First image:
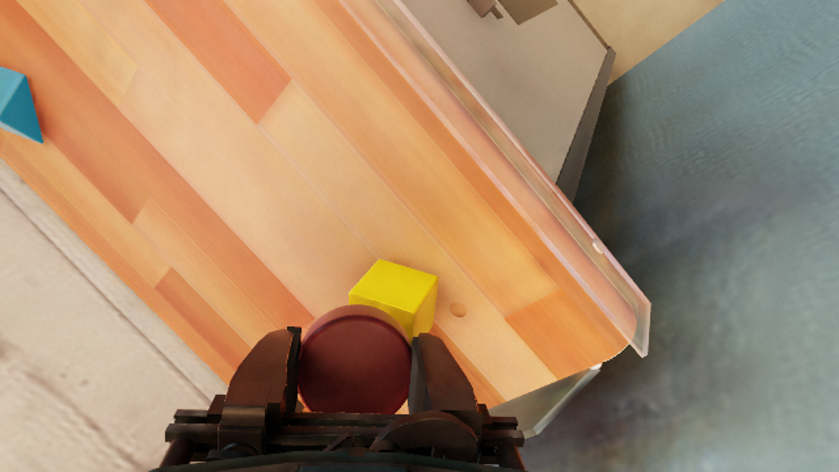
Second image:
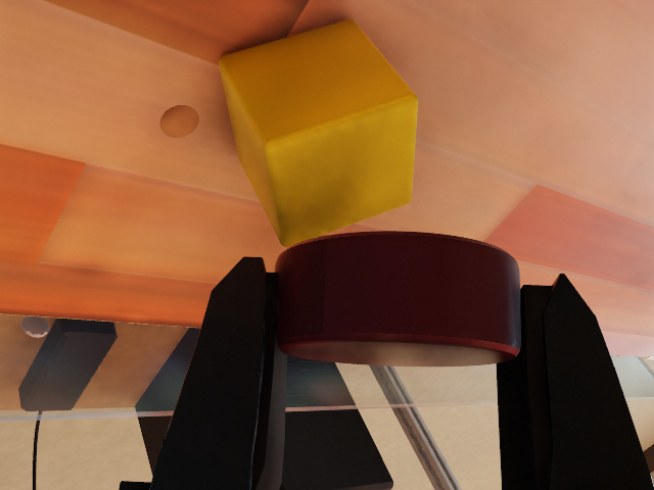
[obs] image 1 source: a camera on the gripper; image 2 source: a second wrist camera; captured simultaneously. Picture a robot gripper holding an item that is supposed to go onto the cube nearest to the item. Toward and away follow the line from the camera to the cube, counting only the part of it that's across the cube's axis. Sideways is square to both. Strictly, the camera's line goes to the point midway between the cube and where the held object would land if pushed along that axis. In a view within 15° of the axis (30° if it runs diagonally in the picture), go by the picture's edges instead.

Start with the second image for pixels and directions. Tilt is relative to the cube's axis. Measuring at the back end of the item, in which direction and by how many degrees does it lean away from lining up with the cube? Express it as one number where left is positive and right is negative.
+32.1°
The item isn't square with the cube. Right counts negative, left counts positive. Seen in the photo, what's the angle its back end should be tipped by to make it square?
-32.1°
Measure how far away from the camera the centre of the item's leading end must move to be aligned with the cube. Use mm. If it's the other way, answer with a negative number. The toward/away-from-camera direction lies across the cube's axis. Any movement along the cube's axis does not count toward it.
-2.5
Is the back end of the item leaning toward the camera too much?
No
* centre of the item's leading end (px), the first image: [356, 356]
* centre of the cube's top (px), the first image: [379, 330]
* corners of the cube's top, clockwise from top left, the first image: [348, 292], [414, 314], [408, 367], [347, 344]
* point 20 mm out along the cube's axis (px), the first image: [356, 361]
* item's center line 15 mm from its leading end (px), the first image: [355, 372]
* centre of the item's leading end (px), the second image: [395, 261]
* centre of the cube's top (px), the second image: [347, 178]
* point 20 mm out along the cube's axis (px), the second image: [394, 252]
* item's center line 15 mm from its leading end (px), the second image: [393, 346]
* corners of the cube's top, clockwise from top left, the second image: [266, 145], [420, 96], [412, 204], [283, 251]
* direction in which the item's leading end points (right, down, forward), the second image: [0.04, -0.96, 0.26]
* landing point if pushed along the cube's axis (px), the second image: [348, 187]
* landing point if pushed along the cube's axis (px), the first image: [379, 325]
